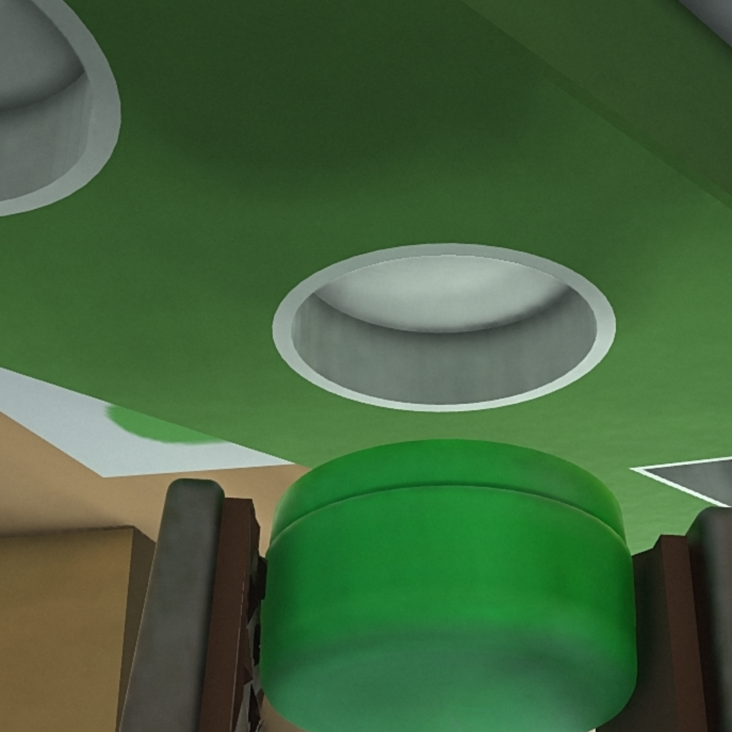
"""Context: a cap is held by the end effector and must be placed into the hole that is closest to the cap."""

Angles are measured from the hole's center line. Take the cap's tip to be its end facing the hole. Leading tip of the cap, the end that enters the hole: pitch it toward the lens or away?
Toward the lens

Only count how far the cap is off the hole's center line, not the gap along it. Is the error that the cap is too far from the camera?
No

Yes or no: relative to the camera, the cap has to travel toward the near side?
No

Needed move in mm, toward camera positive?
-13 mm
